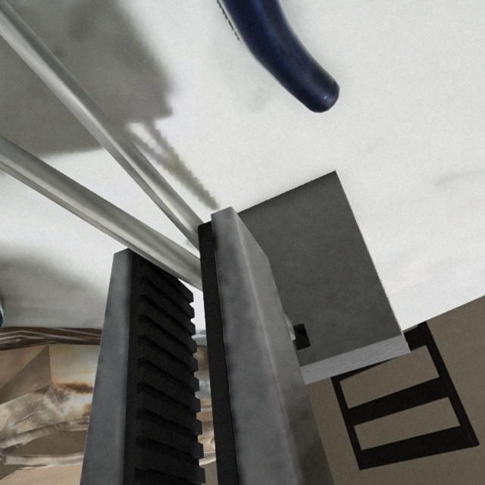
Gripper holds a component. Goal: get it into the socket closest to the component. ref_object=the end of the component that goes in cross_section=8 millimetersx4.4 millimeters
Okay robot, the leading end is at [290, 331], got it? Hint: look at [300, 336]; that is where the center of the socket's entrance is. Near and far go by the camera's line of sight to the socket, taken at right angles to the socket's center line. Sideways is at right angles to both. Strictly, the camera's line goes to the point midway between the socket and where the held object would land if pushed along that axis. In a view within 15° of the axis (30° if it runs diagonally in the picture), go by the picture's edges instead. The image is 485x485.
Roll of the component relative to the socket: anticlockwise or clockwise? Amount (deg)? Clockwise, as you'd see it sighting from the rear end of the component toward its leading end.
1 degree clockwise

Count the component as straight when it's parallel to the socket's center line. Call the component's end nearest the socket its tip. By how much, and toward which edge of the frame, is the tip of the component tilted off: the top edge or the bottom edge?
3° toward the bottom edge

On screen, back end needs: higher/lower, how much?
Lower, 3°
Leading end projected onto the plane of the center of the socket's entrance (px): [300, 337]
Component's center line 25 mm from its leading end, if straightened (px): [263, 315]

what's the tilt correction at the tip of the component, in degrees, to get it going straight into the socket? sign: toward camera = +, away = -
-3°
